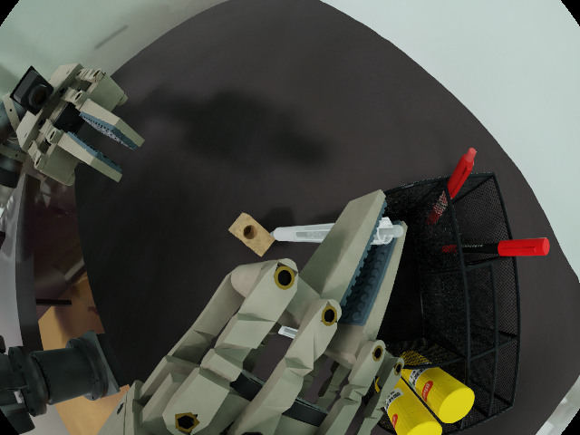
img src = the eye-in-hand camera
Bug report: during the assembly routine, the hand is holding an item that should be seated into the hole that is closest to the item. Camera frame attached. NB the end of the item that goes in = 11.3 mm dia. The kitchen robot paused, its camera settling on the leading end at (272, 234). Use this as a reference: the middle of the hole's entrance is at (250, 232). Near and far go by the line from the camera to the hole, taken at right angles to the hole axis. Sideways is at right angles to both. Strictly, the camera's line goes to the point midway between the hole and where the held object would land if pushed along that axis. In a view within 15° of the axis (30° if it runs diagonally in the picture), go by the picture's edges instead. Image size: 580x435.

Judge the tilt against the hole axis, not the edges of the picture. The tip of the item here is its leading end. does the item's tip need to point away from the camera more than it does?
no

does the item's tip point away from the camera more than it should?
yes

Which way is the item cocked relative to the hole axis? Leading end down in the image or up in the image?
Down

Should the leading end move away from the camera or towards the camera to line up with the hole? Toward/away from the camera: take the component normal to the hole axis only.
Towards

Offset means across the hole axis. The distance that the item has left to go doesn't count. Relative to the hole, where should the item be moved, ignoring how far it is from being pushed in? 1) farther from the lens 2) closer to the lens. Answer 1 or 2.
2
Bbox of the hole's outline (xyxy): [243, 225, 257, 239]
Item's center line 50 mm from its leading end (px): (296, 233)
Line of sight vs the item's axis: 21 deg

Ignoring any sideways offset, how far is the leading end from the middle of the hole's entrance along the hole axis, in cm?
Hard to tell at this size: roughly 0 to 1.3 cm. A closer look would settle it.
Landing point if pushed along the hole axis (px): (268, 232)
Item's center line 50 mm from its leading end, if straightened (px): (299, 246)
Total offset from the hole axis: 1.9 cm
